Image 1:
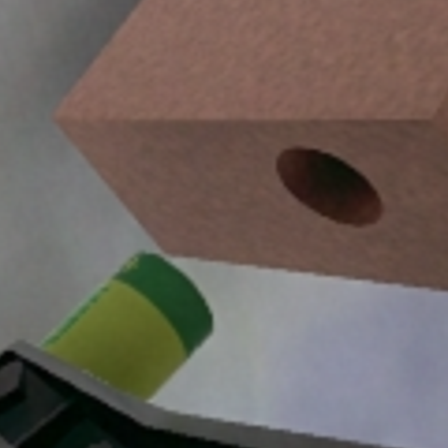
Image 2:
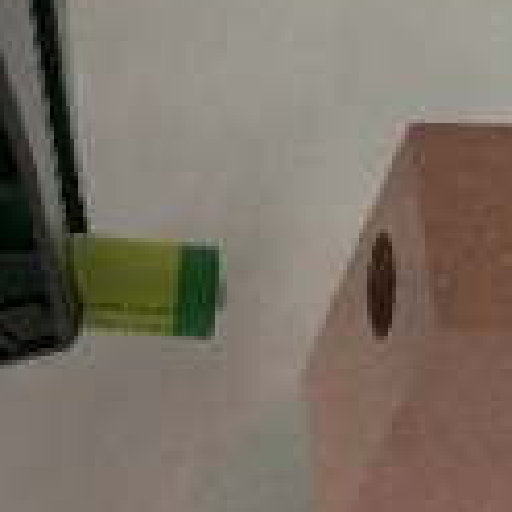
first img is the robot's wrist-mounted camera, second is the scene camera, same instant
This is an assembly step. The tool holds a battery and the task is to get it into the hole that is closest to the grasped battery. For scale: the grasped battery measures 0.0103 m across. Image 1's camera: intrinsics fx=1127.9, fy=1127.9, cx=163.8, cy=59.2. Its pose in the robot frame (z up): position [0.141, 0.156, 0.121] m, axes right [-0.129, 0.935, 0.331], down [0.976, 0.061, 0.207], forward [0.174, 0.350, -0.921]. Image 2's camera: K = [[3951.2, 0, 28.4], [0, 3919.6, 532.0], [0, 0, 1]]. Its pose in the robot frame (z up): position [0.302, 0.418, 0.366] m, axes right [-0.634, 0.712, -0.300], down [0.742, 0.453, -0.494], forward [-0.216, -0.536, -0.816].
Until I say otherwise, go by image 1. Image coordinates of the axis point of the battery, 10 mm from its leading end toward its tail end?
[108, 358]
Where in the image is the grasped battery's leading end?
[182, 283]
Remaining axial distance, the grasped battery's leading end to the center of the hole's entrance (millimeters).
15 mm
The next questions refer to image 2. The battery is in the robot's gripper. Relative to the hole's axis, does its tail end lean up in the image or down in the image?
Up
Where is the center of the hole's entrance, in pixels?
[381, 285]
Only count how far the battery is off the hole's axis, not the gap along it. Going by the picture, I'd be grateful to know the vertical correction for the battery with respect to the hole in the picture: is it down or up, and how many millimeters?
Up, 1 mm
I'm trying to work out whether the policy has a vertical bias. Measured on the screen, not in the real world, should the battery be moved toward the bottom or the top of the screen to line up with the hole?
Top
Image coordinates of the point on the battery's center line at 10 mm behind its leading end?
[132, 286]
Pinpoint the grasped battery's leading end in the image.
[226, 294]
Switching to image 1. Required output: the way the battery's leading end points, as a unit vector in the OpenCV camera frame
[0.67, -0.57, 0.48]
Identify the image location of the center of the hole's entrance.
[328, 187]
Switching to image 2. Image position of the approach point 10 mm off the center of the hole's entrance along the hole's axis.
[288, 284]
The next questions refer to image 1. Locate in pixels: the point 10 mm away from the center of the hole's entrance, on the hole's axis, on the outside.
[280, 269]
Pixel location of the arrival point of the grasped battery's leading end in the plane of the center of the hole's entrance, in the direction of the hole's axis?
[258, 164]
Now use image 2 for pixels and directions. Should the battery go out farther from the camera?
No
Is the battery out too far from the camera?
Yes
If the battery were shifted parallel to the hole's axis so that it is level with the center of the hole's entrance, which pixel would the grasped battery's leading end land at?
[362, 297]
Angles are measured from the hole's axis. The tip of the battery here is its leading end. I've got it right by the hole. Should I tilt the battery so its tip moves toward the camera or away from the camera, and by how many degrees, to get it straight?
Tip away from the camera, 11°
